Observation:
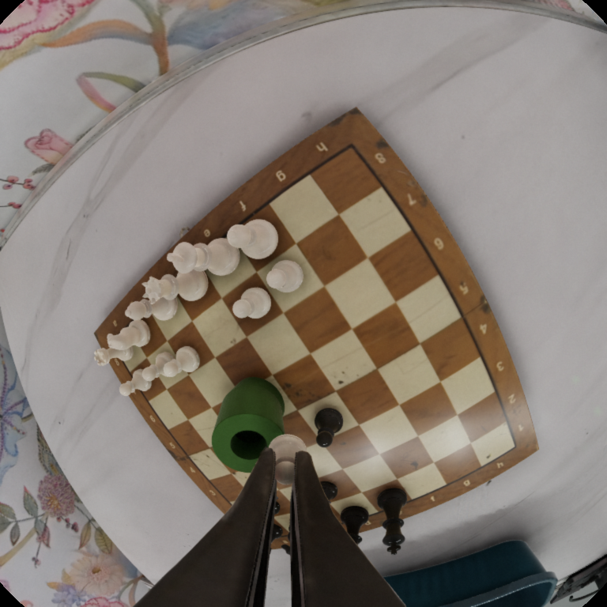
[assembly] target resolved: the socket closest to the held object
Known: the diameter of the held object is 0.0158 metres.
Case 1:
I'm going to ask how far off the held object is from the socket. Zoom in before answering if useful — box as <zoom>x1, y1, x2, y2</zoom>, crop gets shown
<zoom>200, 360, 390, 550</zoom>
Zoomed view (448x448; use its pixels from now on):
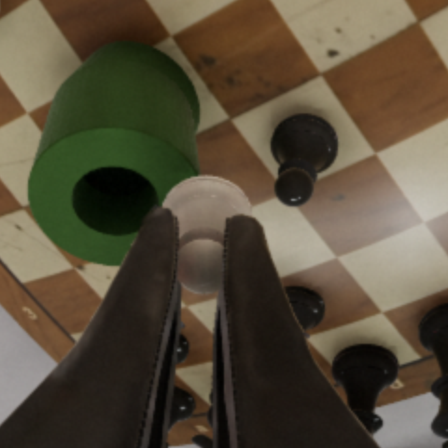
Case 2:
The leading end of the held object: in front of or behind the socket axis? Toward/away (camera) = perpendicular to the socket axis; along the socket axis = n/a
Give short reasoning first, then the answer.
Leading end at x=206, y=216, socket at x=115, y=202
Gap along the axis ≈ 12.0 mm
Pushed straight in, it lands at x=201, y=180
Its miss has a component of 21.3 px toward the viewer
Scale that way ≈ 4.24 px/mm
Offset = 21.3 / 4.24 = 5.0 mm
Answer: in front
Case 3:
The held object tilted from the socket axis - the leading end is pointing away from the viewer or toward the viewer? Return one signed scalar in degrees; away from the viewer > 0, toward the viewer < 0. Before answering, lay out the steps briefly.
If it were straight, the held object would be seen about 36° from end-on
It's seen about 23° from end-on
Its rear end leans 36 - 23 = 13° toward the viewer, so its leading end points away from the viewer
Answer: +13
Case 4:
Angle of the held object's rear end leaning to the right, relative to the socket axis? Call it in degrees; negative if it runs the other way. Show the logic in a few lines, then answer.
Leading end at x=206, y=216
20 mm back along its center line: x=203, y=267
If it were straight, that would be at x=218, y=290
The difference has a component of 14.3 px to the left
At about 6.88 px/mm, that's 14.3 / 6.88 = 2.1 mm
Its rear end leans asin(2.1 / 20) = 6° that way, so its leading end points to the right
Answer: -6
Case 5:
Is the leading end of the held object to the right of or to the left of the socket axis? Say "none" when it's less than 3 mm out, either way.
right
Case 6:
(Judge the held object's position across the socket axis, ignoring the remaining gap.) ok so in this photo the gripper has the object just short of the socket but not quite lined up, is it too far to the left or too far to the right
too far to the right
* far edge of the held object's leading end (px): x=206, y=255
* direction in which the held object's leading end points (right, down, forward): [-0.03, 0.11, 0.99]
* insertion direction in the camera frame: [-0.13, -0.10, 0.99]
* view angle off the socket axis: 35°
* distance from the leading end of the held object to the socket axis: 17.2 mm
